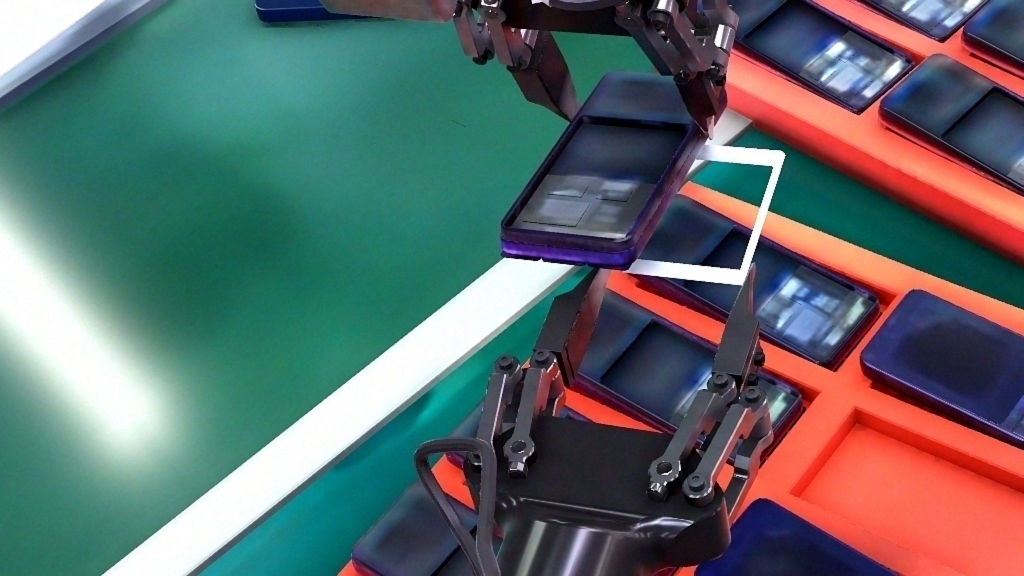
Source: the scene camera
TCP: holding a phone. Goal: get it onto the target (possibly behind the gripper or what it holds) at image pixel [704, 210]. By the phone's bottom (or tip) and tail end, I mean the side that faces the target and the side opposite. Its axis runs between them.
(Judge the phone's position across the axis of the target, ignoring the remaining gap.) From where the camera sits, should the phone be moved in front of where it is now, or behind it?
in front
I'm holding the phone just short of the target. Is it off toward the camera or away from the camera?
It's off away from the camera.
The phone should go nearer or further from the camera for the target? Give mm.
Nearer, 12.1 mm.
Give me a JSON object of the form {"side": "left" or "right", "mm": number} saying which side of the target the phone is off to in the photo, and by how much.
{"side": "left", "mm": 29.8}
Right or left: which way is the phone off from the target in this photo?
It's off to the left.
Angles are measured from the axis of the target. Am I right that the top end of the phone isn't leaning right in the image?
No
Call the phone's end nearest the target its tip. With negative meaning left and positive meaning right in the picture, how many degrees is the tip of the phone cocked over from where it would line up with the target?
-4.6°
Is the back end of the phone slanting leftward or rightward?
It slants rightward.
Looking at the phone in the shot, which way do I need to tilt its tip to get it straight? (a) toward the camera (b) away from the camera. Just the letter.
b
